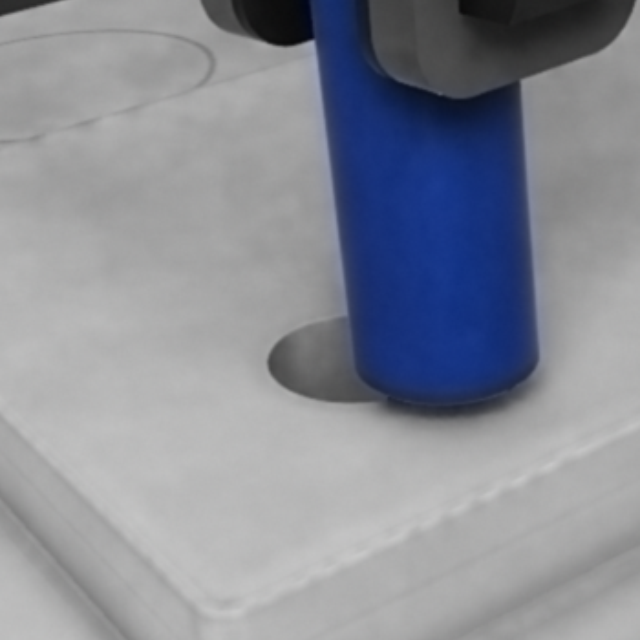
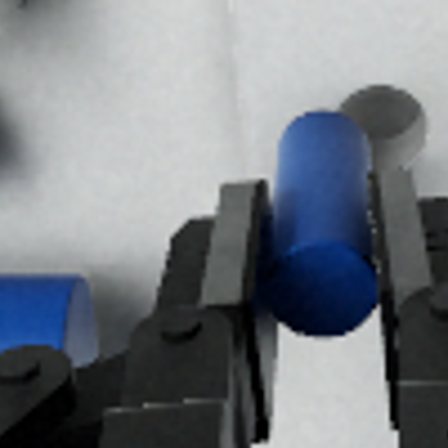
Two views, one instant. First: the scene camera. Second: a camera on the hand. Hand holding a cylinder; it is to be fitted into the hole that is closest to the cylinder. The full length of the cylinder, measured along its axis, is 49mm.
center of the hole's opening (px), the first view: (357, 355)
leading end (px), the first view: (445, 360)
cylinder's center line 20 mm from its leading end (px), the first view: (426, 153)
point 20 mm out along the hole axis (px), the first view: (340, 160)
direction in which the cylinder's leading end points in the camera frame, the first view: [0.16, 0.93, 0.34]
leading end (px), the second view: (323, 151)
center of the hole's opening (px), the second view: (380, 129)
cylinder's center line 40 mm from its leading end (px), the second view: (323, 261)
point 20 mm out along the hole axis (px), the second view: (384, 180)
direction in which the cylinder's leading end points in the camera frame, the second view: [-0.05, -0.43, 0.90]
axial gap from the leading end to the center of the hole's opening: 2.9 mm
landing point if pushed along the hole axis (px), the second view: (323, 144)
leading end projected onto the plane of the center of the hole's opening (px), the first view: (447, 388)
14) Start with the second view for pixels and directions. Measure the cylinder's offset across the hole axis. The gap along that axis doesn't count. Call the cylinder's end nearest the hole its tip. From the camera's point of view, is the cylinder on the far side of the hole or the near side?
The far side
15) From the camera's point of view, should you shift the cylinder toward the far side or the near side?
The near side
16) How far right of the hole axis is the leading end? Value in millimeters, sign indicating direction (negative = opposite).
-10.1
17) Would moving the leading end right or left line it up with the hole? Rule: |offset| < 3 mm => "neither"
right
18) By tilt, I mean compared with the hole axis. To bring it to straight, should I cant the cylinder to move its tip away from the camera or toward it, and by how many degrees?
Tip toward the camera, 2°
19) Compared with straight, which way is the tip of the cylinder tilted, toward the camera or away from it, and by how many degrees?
Away from the camera, 2°
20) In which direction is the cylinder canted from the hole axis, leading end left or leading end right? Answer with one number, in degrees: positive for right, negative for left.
-1
